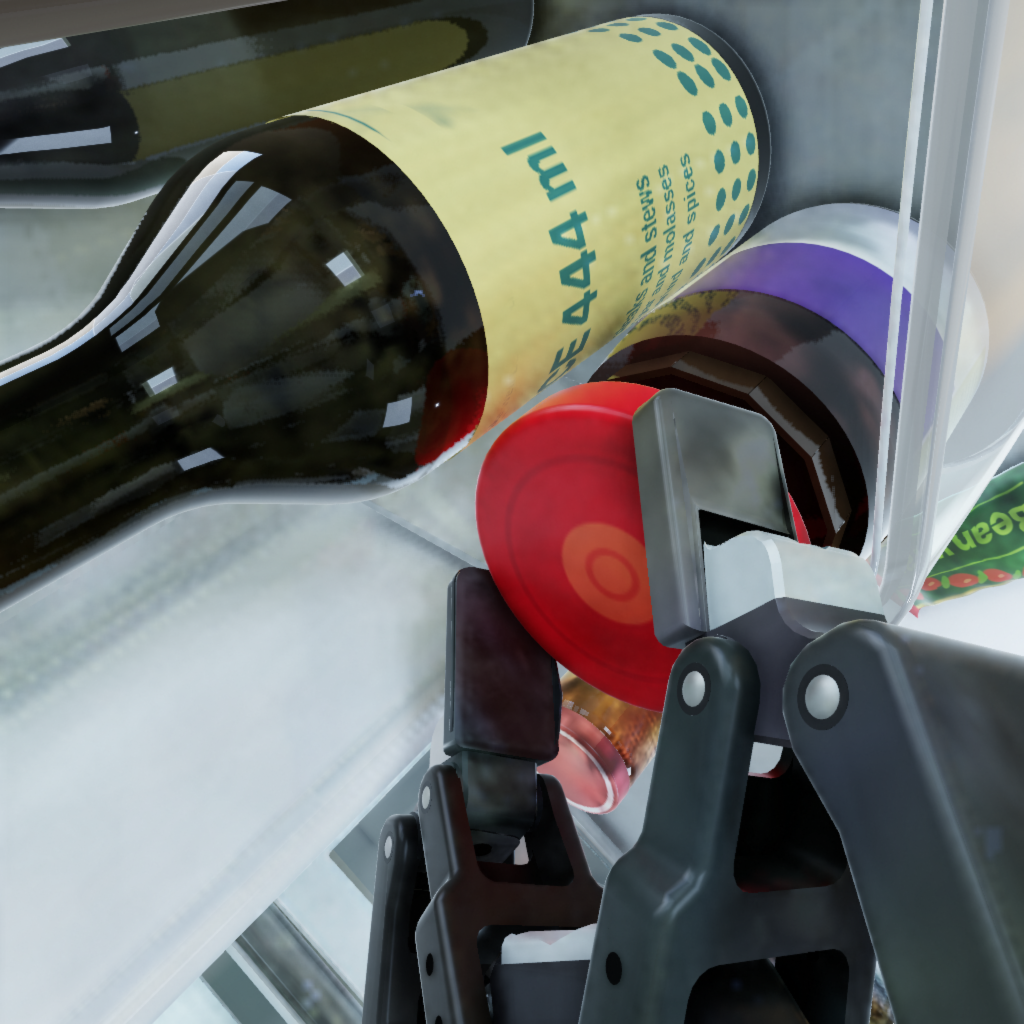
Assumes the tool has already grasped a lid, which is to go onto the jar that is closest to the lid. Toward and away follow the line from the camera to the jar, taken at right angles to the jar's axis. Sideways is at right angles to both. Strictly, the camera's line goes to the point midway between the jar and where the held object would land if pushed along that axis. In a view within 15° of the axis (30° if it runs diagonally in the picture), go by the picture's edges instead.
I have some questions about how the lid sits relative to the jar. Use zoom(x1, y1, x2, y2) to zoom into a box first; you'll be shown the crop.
zoom(360, 130, 950, 720)
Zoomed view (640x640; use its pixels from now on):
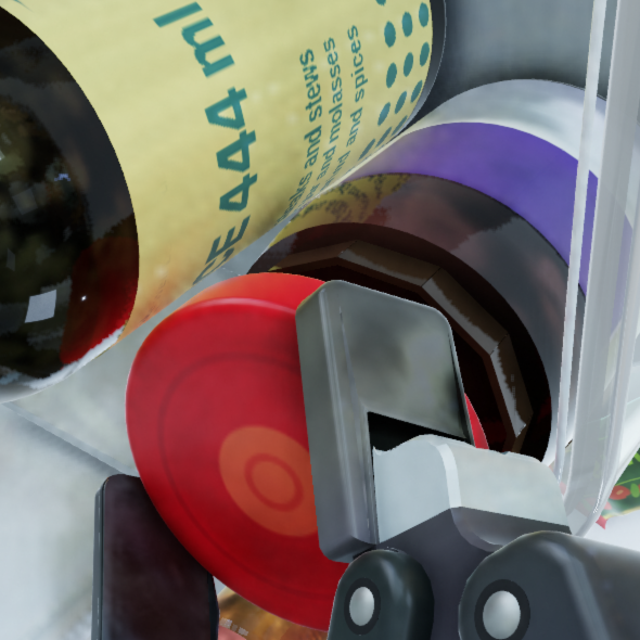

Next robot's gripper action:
Swing the lid's rear end 4° away from the camera, pivoting on its leading end. Shift the lid 0.7 mm right. Then guide it straight on.

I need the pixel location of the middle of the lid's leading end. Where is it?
(306, 448)

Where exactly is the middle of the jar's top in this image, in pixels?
(354, 406)

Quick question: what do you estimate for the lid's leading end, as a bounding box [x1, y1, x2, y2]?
[156, 272, 495, 601]

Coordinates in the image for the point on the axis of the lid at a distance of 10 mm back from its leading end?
(276, 479)

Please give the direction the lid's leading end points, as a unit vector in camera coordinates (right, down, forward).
[0.59, -0.48, 0.65]

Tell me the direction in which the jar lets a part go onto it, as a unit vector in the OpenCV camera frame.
[0.62, -0.51, 0.60]

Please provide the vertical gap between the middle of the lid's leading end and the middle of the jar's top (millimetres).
15.4 mm

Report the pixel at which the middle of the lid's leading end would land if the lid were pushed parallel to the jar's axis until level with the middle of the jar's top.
(351, 403)
